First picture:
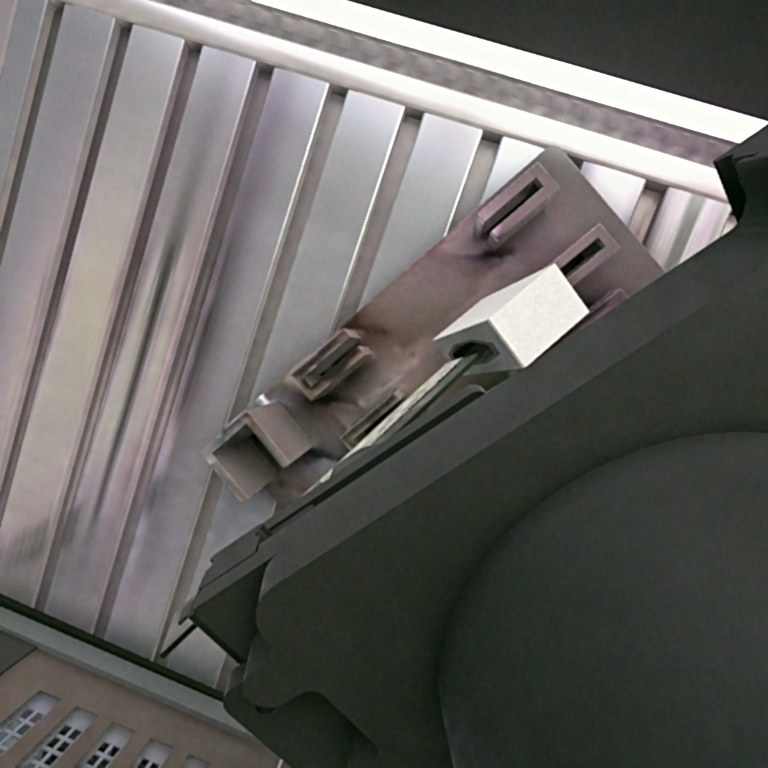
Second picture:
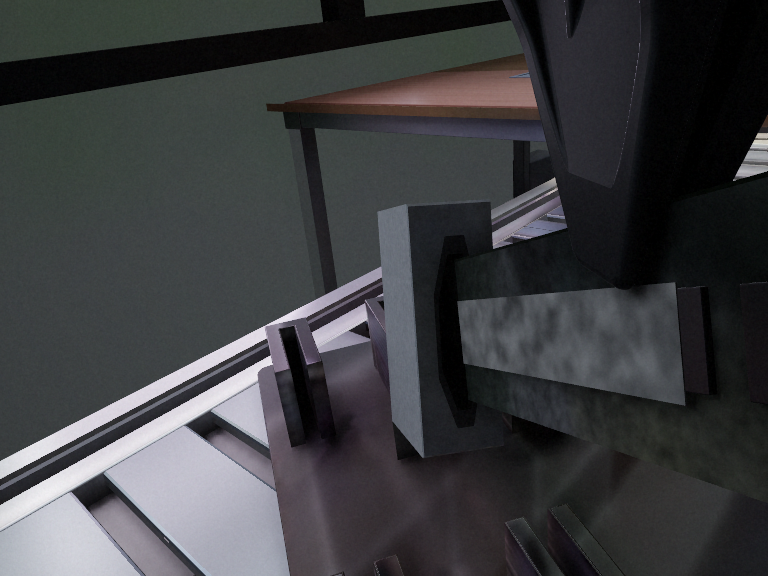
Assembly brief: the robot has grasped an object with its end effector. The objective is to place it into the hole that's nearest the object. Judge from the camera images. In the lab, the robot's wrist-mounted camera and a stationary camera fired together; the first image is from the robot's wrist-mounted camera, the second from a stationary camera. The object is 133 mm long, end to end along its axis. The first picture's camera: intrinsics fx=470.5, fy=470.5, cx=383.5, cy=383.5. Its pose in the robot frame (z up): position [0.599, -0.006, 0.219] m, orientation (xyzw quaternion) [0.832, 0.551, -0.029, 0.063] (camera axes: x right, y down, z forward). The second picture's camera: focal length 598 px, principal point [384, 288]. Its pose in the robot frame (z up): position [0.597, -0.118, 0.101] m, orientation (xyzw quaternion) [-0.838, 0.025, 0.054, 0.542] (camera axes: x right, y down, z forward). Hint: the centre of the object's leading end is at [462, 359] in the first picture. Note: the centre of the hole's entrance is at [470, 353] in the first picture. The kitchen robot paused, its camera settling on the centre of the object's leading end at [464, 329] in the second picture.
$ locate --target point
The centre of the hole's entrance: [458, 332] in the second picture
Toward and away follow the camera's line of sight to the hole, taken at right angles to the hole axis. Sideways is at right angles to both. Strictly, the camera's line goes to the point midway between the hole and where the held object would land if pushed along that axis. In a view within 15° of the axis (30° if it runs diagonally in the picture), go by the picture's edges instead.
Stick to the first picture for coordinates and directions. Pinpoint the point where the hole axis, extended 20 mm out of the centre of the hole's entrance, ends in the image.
[432, 385]
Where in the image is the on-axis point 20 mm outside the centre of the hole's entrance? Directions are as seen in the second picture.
[493, 346]
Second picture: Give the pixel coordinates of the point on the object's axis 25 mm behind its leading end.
[514, 331]
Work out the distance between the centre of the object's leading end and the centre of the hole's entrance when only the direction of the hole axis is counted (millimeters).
4.8
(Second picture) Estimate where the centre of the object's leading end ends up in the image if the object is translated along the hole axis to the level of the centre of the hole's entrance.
[457, 326]
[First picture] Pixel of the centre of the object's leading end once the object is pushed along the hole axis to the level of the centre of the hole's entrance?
[471, 352]
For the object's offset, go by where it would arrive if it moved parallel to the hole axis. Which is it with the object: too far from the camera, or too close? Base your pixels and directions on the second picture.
Too close to the camera, 1.0 mm.
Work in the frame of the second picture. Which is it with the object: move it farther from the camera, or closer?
Move it farther from the camera, 1.0 mm.
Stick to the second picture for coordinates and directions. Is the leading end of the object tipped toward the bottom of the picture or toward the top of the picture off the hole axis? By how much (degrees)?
6.8° down
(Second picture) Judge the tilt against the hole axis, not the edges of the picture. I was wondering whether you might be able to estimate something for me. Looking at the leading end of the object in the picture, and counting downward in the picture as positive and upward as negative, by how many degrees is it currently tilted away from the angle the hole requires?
+6.8°
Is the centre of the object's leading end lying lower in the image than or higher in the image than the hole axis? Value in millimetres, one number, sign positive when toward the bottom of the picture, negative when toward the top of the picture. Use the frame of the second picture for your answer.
-1.2
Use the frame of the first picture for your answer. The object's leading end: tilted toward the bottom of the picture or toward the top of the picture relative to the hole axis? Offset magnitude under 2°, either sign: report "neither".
up
